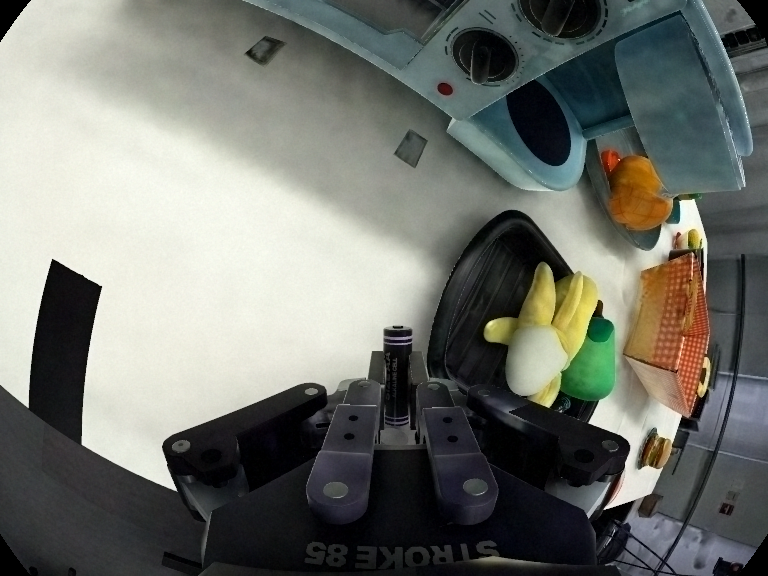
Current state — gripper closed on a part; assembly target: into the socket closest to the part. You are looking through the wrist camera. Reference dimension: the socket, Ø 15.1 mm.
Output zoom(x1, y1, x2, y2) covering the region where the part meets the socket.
zoom(340, 330, 490, 480)
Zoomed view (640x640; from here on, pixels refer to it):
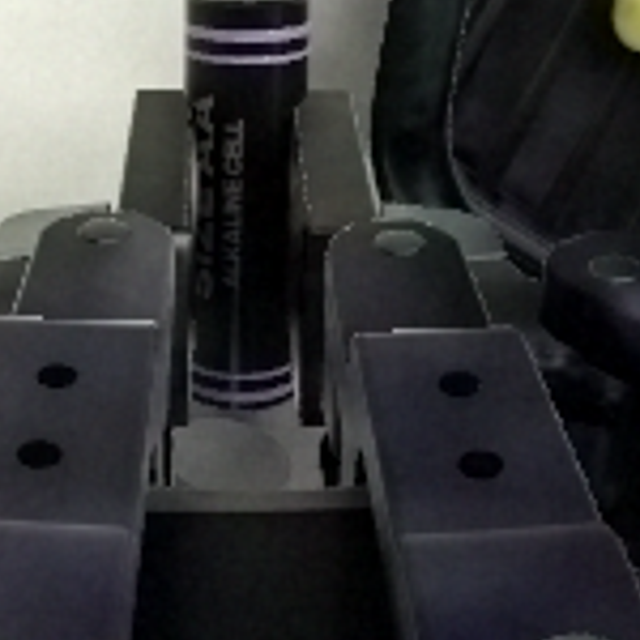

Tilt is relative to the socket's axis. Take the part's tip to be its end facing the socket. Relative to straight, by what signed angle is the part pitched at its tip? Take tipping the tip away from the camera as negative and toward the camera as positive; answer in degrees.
+8°

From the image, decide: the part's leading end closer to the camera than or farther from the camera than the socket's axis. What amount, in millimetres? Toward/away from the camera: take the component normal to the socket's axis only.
Farther, 10 mm

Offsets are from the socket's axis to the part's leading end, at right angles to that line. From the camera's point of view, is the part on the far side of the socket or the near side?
The far side

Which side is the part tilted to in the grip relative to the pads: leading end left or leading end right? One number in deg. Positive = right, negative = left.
0

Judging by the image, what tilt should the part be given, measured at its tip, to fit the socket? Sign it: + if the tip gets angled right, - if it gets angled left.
-12°

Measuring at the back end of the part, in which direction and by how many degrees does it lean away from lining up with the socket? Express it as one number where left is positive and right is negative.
+12°
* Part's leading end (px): (241, 388)
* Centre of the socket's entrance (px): (227, 456)
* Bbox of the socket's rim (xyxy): [163, 417, 291, 498]
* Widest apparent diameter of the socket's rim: 131 px
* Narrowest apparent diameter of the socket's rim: 76 px
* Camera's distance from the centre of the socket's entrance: 16.0 cm
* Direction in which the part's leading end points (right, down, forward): [0.00, 1.00, 0.03]
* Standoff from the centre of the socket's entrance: 3 mm
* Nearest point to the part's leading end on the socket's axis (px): (233, 435)
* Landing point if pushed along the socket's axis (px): (235, 409)
